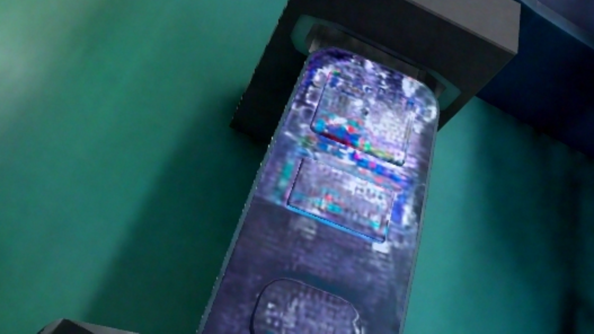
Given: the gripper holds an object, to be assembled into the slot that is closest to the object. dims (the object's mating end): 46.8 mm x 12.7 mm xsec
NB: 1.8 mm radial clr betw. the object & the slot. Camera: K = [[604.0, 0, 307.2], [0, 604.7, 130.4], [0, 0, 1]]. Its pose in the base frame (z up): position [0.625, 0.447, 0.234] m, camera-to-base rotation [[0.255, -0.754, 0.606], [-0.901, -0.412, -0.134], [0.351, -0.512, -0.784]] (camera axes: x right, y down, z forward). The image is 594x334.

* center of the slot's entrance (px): (374, 65)
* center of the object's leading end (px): (375, 71)
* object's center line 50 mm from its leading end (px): (342, 187)
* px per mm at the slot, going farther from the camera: 2.1
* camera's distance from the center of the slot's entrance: 20.9 cm
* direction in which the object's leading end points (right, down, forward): [0.26, -0.73, 0.63]
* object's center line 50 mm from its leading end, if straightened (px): (343, 191)
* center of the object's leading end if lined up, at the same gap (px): (373, 70)

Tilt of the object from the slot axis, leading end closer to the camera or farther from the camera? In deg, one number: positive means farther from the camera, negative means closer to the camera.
2

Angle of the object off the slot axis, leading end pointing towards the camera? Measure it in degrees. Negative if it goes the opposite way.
-2

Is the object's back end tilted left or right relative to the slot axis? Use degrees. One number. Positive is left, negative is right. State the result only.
1

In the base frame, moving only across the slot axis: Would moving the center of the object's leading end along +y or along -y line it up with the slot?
+y

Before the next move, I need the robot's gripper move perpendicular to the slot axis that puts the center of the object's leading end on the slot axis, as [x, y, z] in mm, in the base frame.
[0.0, 0.8, -0.4]

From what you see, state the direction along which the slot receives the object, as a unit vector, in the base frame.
[1.00, 0.00, 0.00]

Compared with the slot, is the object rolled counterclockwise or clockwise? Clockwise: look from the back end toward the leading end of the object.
counterclockwise
